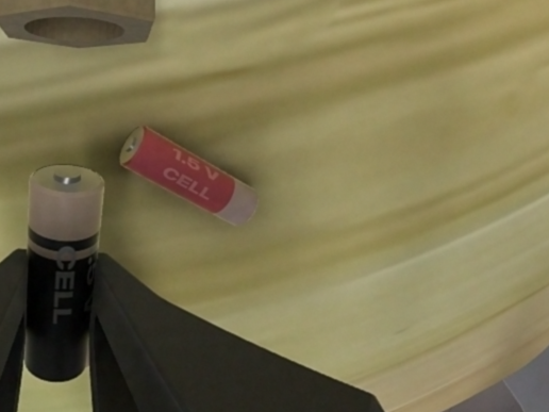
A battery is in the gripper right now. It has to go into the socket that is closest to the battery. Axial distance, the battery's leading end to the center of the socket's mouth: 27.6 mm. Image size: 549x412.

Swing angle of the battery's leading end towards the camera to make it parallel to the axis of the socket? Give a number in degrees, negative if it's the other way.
-22
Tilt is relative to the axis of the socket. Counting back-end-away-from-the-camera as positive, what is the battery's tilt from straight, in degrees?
22 degrees
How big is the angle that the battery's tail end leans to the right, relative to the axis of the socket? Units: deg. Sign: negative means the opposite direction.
-1
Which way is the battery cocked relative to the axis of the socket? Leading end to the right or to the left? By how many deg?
1° right
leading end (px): (67, 172)
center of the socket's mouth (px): (74, 30)
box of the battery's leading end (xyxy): [30, 158, 104, 188]
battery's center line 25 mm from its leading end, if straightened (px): (61, 299)
